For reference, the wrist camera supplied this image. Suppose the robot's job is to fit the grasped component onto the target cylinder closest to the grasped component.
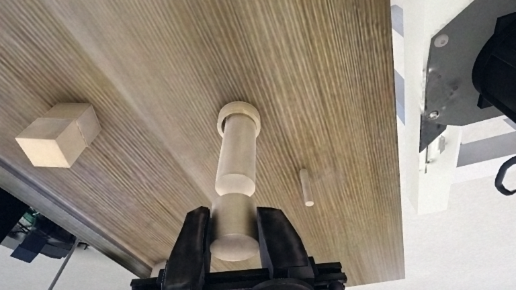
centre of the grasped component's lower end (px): [234, 207]
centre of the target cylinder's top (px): [235, 187]
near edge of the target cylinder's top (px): [236, 173]
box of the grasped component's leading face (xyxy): [211, 192, 256, 220]
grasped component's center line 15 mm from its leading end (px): [234, 227]
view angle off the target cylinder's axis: 49.5°
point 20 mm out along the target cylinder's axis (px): [233, 211]
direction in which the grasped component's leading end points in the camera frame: [-0.09, -0.63, 0.77]
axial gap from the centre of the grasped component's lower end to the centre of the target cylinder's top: 18.3 mm
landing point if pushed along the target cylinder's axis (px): [235, 186]
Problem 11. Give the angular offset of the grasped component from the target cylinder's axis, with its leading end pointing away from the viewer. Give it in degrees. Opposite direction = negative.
1.2
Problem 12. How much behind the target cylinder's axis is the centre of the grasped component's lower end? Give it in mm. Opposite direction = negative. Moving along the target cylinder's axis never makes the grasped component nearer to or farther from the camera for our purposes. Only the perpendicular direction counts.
-1.8
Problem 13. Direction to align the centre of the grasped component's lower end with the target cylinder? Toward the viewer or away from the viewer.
away
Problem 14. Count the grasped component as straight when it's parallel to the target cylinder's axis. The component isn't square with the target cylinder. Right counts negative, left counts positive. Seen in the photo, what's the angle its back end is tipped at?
-4.4°
